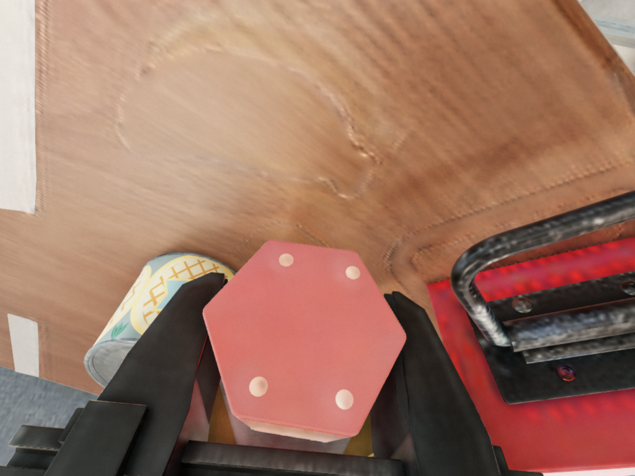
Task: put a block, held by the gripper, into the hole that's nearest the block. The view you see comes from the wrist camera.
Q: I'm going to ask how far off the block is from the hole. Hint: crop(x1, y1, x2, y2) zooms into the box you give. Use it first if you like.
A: crop(160, 196, 440, 476)
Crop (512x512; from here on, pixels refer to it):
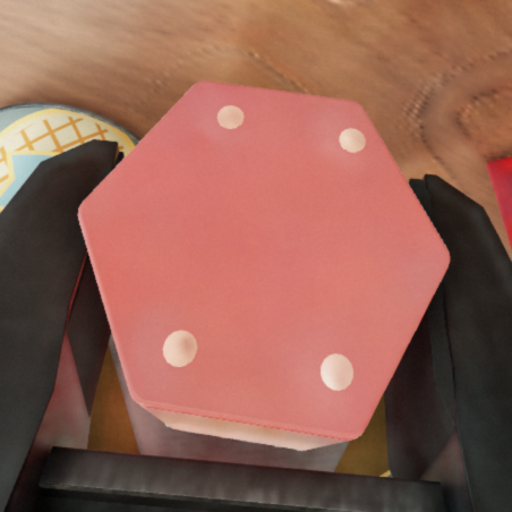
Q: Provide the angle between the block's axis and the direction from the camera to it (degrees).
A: 12
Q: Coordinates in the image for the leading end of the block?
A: (252,310)
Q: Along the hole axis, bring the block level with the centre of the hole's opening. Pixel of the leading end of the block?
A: (251,315)
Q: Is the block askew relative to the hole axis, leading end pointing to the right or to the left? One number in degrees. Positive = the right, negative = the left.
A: 1
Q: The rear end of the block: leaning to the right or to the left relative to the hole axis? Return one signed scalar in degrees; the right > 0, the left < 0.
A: -1
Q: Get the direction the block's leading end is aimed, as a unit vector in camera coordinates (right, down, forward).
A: [-0.09, 0.55, 0.83]
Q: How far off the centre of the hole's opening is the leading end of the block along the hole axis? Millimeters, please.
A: Can't tell exactly when looking along the axis: probably 0 to 7 mm. A side view would settle it.
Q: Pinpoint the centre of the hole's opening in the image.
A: (251,312)
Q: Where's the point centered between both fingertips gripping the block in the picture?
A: (261,213)
